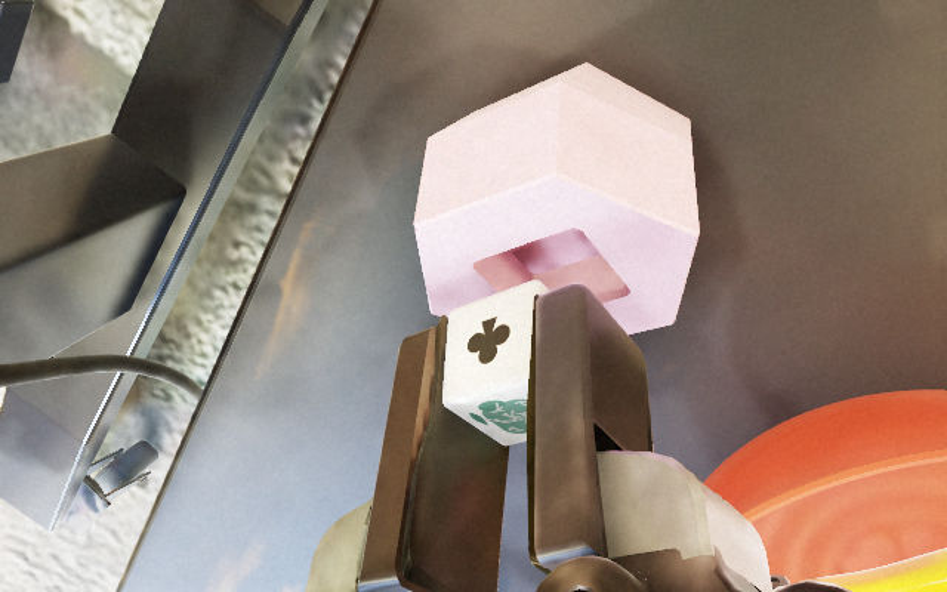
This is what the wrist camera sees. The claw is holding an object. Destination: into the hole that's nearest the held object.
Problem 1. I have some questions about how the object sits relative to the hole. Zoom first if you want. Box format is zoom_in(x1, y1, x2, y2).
zoom_in(330, 200, 700, 570)
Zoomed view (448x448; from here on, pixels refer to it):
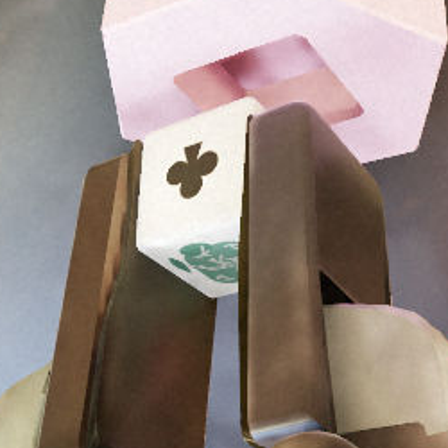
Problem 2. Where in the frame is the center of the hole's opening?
x=269, y=96
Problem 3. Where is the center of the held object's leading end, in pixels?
x=231, y=144
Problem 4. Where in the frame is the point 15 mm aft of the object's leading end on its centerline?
x=228, y=255
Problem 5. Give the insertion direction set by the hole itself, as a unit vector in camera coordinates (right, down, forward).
[0.09, -0.83, 0.55]
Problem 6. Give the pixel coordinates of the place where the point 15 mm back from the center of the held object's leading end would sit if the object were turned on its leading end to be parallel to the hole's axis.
x=224, y=255
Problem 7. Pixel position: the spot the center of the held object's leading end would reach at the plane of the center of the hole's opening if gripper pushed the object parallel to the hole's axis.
x=233, y=102
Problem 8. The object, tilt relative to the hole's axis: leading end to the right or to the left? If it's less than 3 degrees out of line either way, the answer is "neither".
neither
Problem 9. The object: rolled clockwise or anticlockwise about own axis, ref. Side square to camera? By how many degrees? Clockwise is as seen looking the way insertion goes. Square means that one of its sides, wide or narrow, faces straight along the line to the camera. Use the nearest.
Anticlockwise, 33.0 degrees
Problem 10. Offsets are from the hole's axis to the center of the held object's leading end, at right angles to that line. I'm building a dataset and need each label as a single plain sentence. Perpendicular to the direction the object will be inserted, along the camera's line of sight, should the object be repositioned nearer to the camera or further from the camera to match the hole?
It should be repositioned nearer to the camera.
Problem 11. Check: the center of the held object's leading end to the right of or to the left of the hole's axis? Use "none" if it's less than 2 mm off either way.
Left
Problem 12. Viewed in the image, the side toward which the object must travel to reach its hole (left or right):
Right
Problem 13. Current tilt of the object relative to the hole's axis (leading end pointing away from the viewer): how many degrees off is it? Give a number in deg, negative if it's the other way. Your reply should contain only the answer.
+0.6
